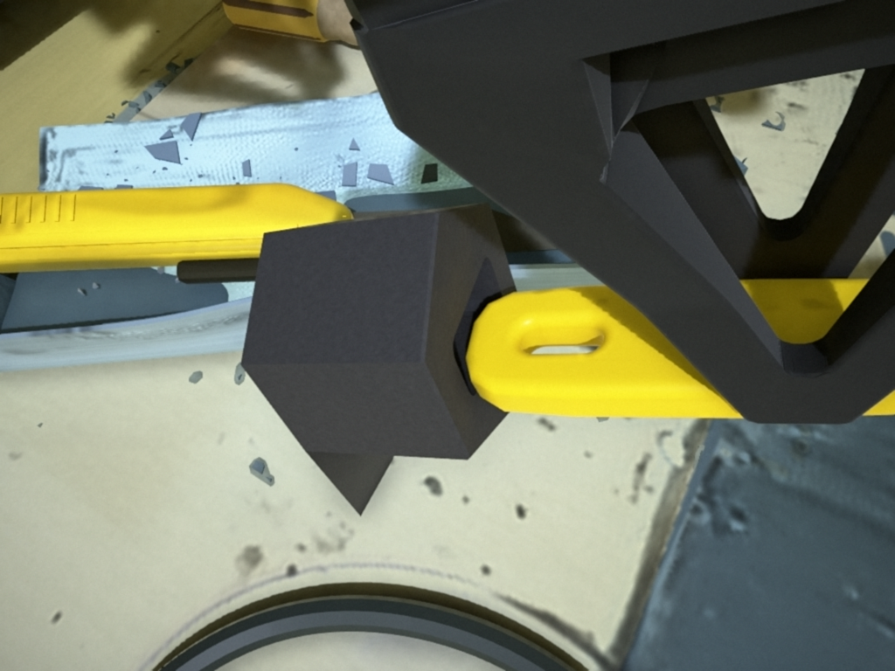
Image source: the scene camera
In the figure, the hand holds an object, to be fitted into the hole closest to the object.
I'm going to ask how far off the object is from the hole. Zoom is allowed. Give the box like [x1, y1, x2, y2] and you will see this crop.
[330, 180, 690, 540]
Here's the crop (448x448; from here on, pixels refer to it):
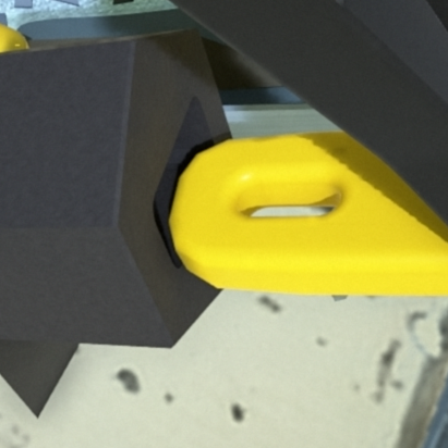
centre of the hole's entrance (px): (187, 179)
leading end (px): (180, 212)
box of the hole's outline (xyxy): [149, 88, 218, 277]
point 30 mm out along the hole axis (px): (380, 171)
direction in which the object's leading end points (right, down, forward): [-0.91, 0.02, 0.41]
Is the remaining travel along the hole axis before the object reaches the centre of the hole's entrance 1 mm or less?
yes
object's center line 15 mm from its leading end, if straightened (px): (274, 210)
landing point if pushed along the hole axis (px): (177, 212)
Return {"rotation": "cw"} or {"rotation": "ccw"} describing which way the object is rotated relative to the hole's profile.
{"rotation": "ccw"}
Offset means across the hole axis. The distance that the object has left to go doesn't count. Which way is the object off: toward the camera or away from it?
Toward the camera, 4.6 mm.
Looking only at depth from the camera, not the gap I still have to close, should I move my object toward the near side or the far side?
Toward the far side.
